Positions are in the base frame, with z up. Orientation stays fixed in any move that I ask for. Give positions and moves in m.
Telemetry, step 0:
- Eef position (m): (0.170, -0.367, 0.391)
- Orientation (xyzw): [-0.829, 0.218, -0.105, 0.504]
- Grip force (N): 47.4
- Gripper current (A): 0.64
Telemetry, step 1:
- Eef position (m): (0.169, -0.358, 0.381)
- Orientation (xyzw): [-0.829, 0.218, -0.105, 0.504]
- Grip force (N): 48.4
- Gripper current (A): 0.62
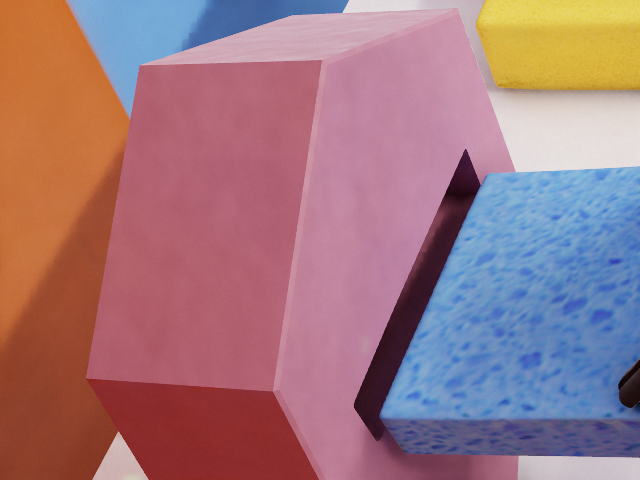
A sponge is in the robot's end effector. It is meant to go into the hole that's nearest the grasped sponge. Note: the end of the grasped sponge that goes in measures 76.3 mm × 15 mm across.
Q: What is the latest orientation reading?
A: [-0.829, 0.218, -0.105, 0.504]

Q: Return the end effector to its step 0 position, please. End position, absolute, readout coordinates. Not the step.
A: (0.170, -0.367, 0.391)
